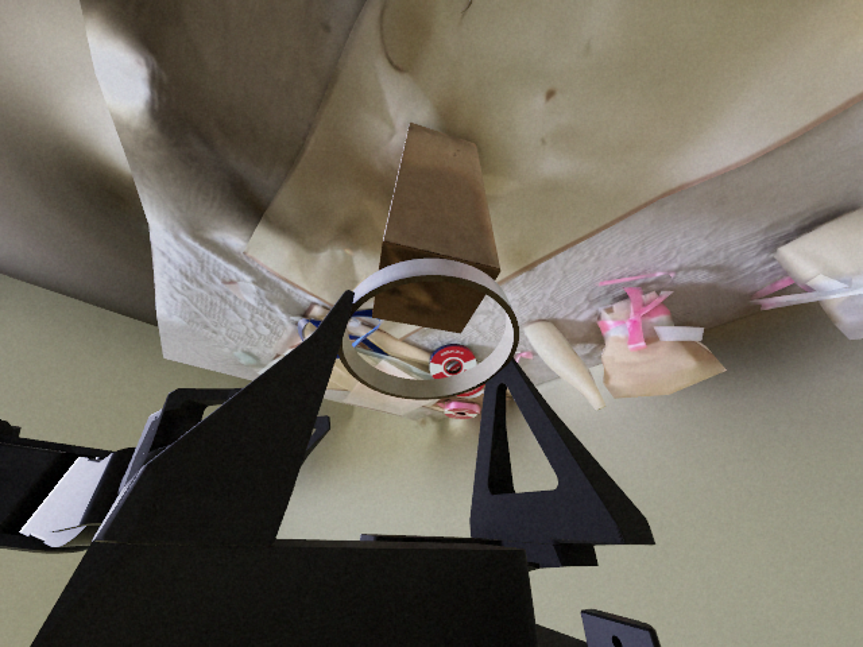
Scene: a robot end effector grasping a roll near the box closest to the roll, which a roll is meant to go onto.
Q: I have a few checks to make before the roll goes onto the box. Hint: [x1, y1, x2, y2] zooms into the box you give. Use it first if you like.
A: [290, 170, 580, 460]
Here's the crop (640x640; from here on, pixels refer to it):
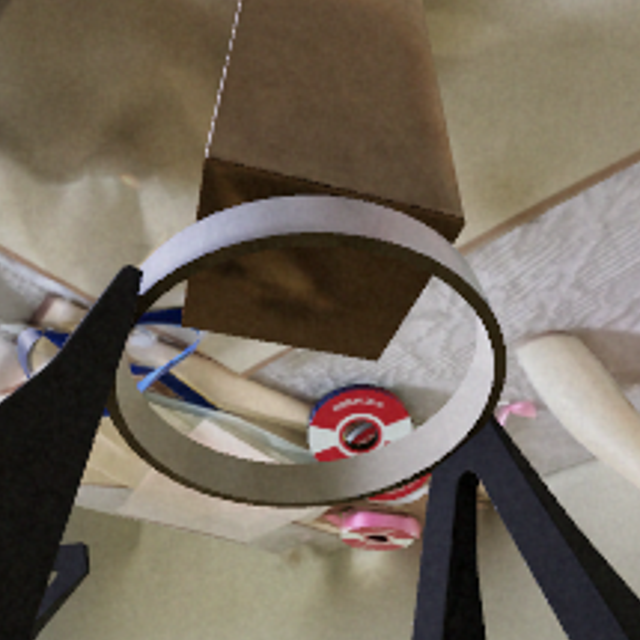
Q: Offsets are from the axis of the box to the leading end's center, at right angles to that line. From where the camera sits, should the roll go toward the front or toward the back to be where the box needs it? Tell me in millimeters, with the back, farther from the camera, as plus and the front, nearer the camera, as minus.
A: +11.5 mm
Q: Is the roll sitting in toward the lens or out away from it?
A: in
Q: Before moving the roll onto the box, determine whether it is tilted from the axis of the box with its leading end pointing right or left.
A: Left
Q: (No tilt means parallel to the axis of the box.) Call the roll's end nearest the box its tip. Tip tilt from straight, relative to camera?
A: 11° away from the camera.
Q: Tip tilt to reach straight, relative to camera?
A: 11° toward the camera.
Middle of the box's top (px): (307, 281)
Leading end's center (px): (304, 361)
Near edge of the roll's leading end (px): (308, 195)
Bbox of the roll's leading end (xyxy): [114, 195, 489, 469]
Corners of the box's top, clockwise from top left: (203, 161), (467, 223), (377, 362), (180, 327)
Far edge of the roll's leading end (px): (302, 469)
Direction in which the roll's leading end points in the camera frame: [-0.06, -0.68, 0.73]
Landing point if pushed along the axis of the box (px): (309, 251)
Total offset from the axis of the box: 11.5 mm
